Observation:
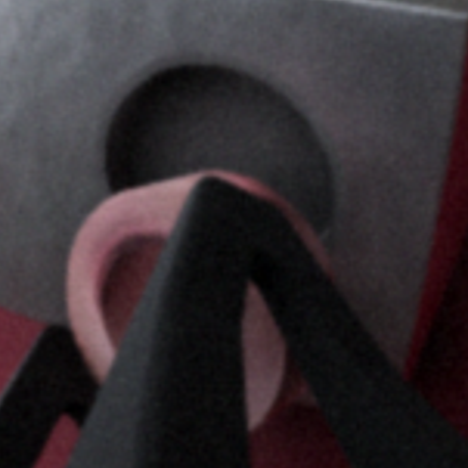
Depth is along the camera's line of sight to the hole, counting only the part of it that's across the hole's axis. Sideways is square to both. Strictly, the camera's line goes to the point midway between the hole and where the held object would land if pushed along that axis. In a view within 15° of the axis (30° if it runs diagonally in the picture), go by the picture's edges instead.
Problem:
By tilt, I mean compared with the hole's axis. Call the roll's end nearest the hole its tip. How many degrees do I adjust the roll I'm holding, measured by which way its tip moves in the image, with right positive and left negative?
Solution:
-19°

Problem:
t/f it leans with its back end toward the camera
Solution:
true

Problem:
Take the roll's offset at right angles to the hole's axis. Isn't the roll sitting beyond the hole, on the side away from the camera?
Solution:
Yes

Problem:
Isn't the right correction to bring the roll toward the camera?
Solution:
Yes

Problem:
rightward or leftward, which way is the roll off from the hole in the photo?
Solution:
rightward

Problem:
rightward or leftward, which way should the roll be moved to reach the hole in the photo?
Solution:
leftward

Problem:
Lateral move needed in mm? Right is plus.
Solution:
-14.3 mm
